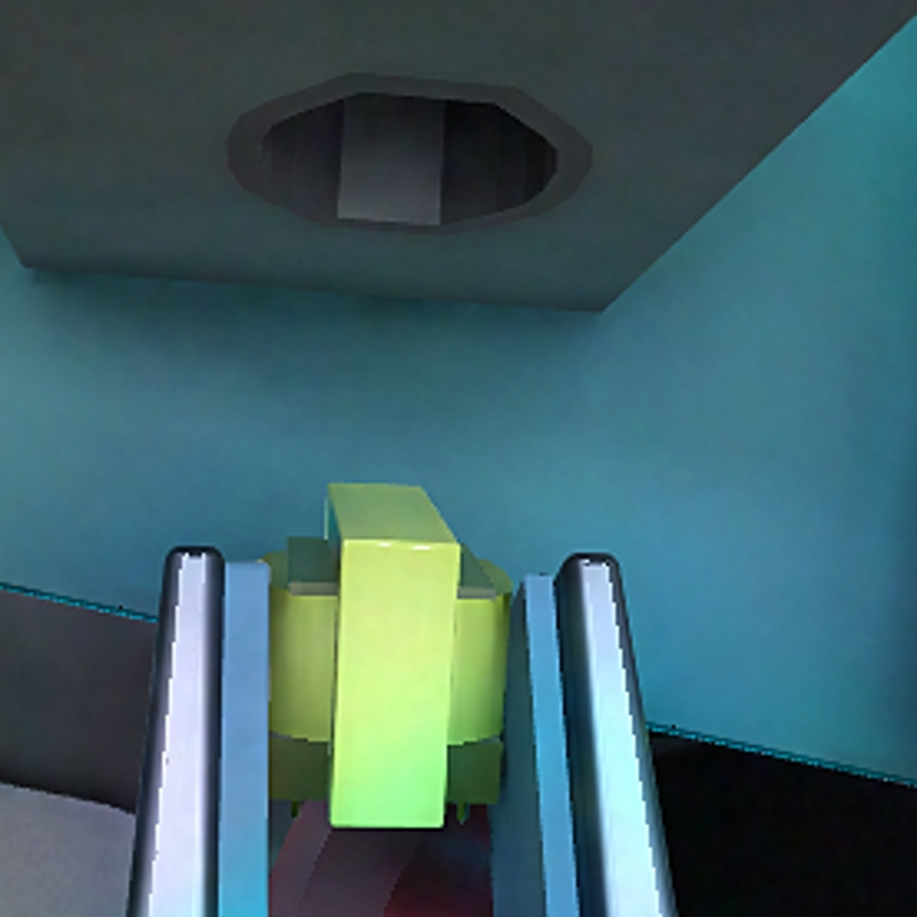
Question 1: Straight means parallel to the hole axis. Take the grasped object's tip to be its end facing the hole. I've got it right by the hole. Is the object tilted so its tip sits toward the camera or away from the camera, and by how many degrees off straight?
Tip toward the camera, 15°

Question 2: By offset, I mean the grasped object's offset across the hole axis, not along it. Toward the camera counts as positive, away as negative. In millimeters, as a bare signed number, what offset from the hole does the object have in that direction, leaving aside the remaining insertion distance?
2

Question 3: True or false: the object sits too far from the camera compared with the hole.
False
